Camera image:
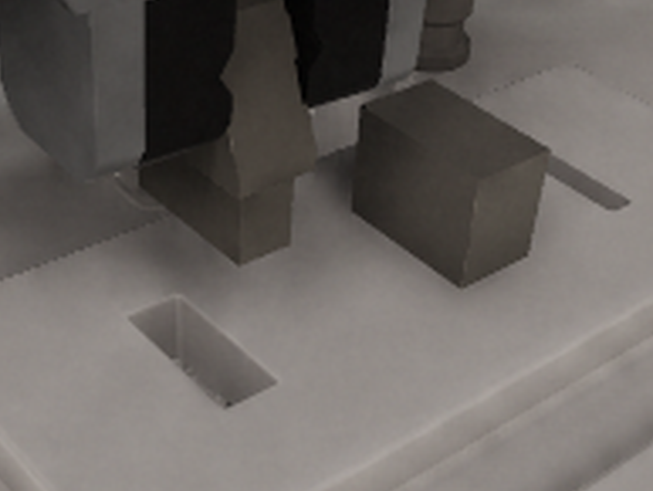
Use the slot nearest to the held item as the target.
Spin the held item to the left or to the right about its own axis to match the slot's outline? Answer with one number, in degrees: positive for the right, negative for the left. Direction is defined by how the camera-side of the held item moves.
0

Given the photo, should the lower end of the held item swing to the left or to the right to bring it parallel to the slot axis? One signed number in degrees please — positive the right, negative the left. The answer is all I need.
0

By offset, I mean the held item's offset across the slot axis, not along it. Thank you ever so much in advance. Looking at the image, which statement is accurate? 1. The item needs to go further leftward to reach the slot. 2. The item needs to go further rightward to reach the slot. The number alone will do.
1

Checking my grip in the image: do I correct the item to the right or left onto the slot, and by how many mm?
Left, 1 mm

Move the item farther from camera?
No

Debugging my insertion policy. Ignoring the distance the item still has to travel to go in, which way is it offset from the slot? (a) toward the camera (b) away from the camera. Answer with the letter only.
b
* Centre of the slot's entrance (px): (200, 347)
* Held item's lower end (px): (212, 214)
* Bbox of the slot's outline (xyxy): [125, 292, 280, 408]
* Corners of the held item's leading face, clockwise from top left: (138, 185), (188, 167), (290, 244), (239, 266)
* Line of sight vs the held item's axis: 56 degrees
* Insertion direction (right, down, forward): [-0.07, 0.77, 0.63]
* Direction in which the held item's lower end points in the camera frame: [-0.08, 0.77, 0.63]
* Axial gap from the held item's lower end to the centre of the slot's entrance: 16 mm
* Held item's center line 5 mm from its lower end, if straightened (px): (212, 174)
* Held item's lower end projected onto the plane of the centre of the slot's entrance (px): (211, 328)
